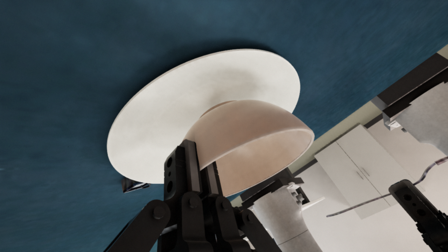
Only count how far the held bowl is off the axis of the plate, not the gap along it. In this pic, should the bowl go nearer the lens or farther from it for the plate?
Farther
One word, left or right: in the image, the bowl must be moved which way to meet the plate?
left
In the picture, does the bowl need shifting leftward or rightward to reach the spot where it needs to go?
It needs shifting leftward.
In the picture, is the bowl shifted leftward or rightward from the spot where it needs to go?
It's shifted rightward.
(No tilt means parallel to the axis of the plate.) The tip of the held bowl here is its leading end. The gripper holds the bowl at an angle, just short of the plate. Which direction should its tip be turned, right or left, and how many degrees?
Left, 2 degrees
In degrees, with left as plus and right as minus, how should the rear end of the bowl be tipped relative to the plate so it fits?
-2°
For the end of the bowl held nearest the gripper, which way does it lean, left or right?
left
